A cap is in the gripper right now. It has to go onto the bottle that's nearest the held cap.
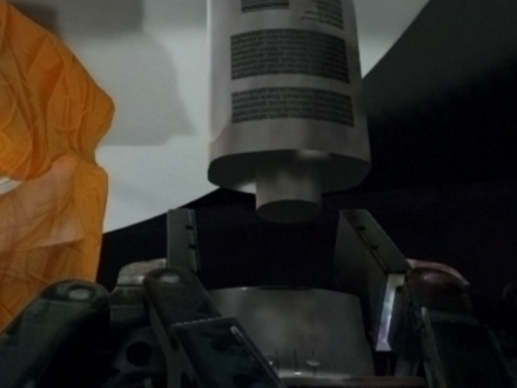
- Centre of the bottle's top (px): [289, 211]
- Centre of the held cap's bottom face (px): [271, 307]
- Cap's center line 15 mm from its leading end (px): [275, 364]
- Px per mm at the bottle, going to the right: 3.7

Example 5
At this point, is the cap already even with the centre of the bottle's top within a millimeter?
No
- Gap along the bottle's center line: 26.9 mm
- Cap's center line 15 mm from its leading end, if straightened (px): [273, 365]
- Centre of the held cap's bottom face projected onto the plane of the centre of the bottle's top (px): [267, 212]

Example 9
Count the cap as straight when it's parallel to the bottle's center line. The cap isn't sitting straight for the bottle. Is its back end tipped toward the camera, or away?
Toward

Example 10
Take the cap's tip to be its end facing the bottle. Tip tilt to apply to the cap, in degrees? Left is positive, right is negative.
-2°

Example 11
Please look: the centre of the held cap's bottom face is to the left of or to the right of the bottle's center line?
Left

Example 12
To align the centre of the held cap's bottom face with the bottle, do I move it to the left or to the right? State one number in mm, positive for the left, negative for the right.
-5.8
